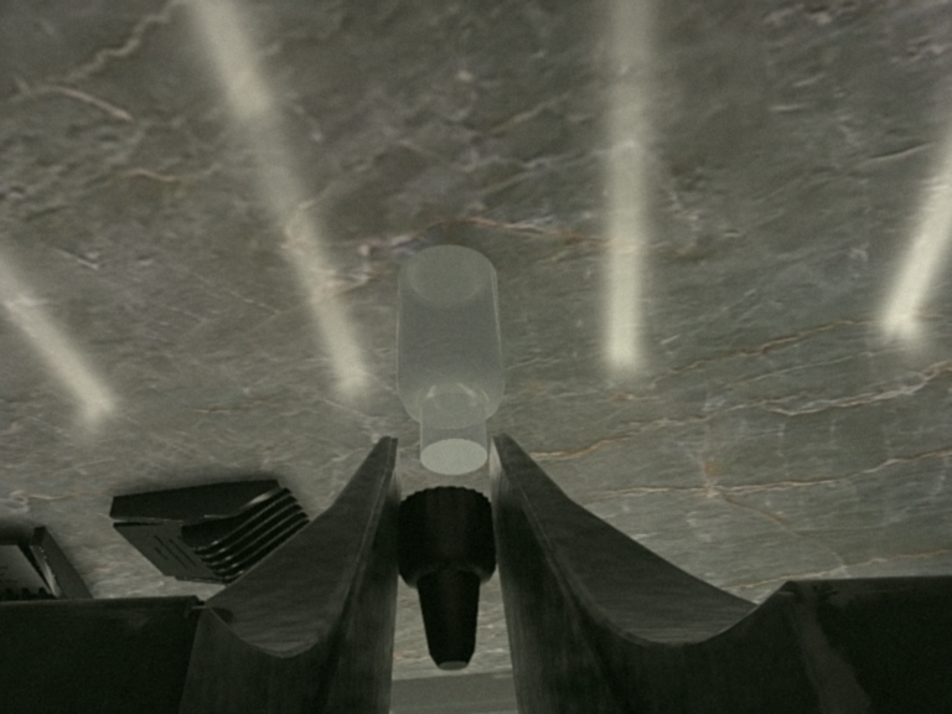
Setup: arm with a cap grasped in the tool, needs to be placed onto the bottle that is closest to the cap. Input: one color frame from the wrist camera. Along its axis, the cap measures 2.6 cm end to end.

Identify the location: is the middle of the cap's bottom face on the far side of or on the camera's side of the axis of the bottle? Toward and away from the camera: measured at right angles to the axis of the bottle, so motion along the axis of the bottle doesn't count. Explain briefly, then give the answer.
Leading end at [444, 507], bottle at [453, 457]
Gap along the axis ≈ 11.5 mm
Pushed straight on, it lands at [442, 447]
Its miss has a component of 10.5 px towards the camera
Scale that way ≈ 3.11 px/mm
Offset = 10.5 / 3.11 = 3.4 mm
Answer: camera's side

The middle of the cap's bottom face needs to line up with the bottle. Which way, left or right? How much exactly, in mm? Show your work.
Leading end at [444, 507], bottle at [453, 457]
Gap along the axis ≈ 11.5 mm
Pushed straight on, it lands at [442, 447]
Its miss has a component of 10.6 px left
Scale that way ≈ 5.82 px/mm
Offset = 10.6 / 5.82 = 1.8 mm
Answer: 1.8 mm right

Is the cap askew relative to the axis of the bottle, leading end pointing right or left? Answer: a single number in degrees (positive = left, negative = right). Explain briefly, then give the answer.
Leading end at [444, 507]
20 mm back along its center line: [450, 629]
If it were straight, that would be at [447, 627]
The difference has a component of 3.0 px right
At about 6.72 px/mm, that's 3.0 / 6.72 = 0.4 mm
Its rear end leans asin(0.4 / 20) = 1° that way, so its leading end points left
Answer: 1

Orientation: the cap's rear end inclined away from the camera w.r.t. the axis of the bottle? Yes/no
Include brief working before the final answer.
Leading end at [444, 507]
20 mm back along its center line: [450, 629]
If it were straight, that would be at [447, 627]
The difference has a component of 2.0 px away from the camera
At about 2.54 px/mm, that's 2.0 / 2.54 = 0.8 mm
Its rear end leans asin(0.8 / 20) = 2° that way, so its leading end points towards the camera
Answer: yes

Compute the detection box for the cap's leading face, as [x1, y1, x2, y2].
[397, 485, 491, 527]

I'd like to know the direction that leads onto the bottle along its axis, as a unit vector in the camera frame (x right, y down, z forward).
[-0.05, -0.78, 0.62]

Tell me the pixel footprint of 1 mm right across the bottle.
5.8

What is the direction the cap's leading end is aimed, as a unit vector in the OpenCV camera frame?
[-0.07, -0.81, 0.59]

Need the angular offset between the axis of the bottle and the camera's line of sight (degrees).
58

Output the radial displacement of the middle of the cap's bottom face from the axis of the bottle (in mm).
3.8
